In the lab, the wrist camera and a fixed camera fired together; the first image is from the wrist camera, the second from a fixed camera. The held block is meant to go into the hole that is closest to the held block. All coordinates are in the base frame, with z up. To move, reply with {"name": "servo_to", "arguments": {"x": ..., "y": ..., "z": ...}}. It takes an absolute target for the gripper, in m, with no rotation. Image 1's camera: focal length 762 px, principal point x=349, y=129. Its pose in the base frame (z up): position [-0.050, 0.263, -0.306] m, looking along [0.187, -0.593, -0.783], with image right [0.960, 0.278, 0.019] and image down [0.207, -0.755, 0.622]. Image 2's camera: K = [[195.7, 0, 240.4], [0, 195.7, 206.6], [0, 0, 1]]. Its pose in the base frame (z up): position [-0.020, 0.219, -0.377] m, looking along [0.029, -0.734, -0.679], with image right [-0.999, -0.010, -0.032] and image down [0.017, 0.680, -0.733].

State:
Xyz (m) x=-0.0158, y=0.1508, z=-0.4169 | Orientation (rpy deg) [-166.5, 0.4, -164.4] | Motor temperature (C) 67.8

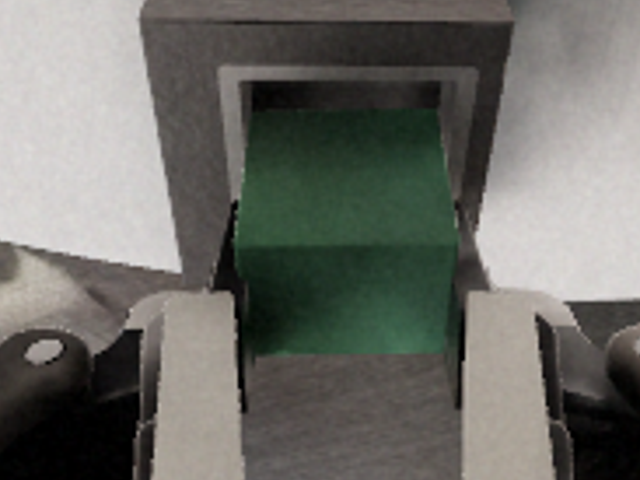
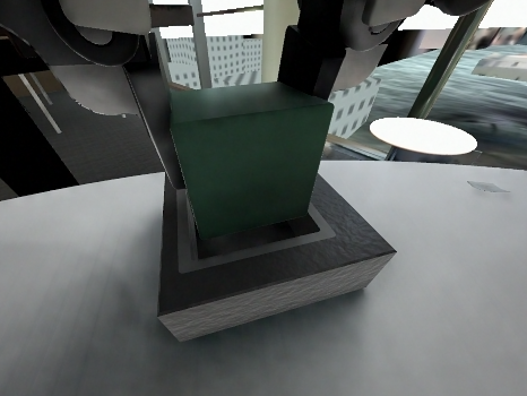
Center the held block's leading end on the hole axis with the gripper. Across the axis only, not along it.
{"name": "servo_to", "arguments": {"x": -0.0162, "y": 0.1537, "z": -0.4169}}

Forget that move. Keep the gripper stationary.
{"name": "servo_to", "arguments": {"x": -0.0158, "y": 0.1508, "z": -0.4169}}
